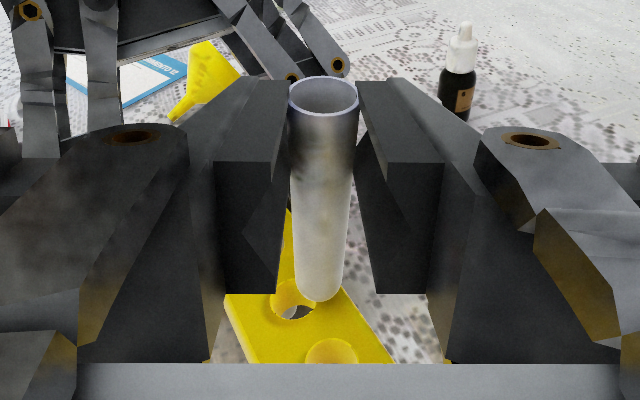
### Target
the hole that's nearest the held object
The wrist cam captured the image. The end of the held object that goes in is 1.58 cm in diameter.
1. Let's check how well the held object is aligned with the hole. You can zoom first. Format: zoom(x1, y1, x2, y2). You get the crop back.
zoom(230, 140, 450, 360)
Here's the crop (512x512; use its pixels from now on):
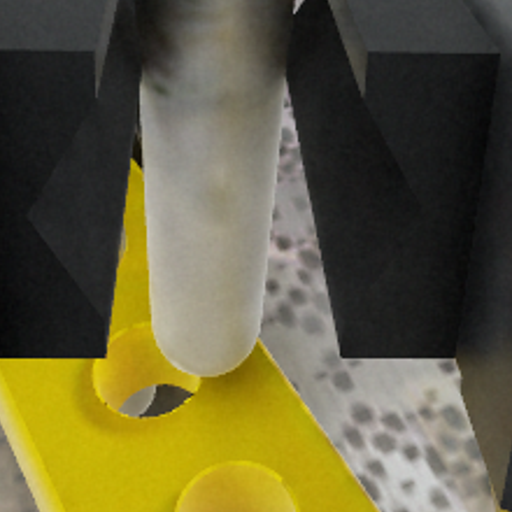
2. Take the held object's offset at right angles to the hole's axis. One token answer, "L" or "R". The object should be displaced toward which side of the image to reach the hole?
L
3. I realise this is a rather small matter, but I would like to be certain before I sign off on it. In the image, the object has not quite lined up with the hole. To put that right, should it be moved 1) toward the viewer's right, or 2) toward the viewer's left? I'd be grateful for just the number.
2
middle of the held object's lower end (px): (205, 343)
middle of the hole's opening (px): (148, 368)
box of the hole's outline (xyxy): [95, 324, 200, 416]
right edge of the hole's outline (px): (200, 358)
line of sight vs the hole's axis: 33.0°
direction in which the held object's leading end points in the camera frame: [-0.02, 0.71, 0.71]
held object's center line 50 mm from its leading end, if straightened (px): (171, 96)
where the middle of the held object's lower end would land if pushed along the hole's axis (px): (207, 358)
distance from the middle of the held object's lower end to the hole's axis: 9.1 mm
